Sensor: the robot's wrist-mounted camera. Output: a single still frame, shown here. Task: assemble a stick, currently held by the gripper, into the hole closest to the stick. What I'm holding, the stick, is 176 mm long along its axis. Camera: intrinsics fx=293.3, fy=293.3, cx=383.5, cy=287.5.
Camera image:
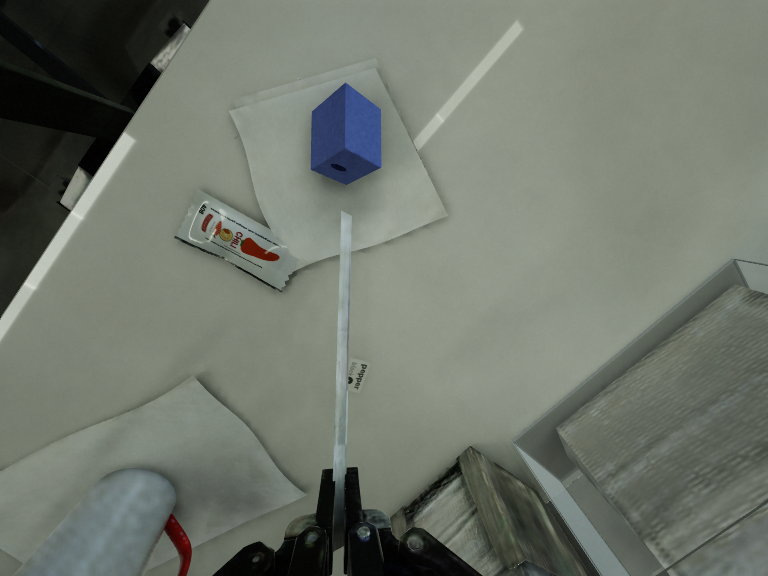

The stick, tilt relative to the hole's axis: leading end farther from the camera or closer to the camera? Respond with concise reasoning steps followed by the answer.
If it were straight, the stick would be seen about 69° from end-on
It's seen about 60° from end-on
Its back end leans 69 - 60 = 9° closer to the camera, so its leading end points farther from the camera
So: farther
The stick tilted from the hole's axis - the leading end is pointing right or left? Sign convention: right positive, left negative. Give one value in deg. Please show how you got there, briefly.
Leading end at [346, 213]
50 mm back along its center line: [344, 289]
If it were straight, that would be at [346, 292]
The difference has a component of 1.9 px left
At about 1.68 px/mm, that's 1.9 / 1.68 = 1.1 mm
Its back end leans asin(1.1 / 50) = 1° that way, so its leading end points right
So: +1
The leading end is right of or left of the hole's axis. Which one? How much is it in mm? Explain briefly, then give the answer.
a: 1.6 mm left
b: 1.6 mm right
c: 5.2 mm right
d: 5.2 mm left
Leading end at [346, 213], hole at [338, 167]
Gap along the axis ≈ 30.4 mm
Pushed straight in, it lands at [346, 167]
Its miss has a component of 8.1 px right
Scale that way ≈ 1.57 px/mm
Offset = 8.1 / 1.57 = 5.2 mm
So: c
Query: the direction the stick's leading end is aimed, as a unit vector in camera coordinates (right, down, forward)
[-0.01, -0.96, 0.27]
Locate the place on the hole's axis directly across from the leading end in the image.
[338, 213]
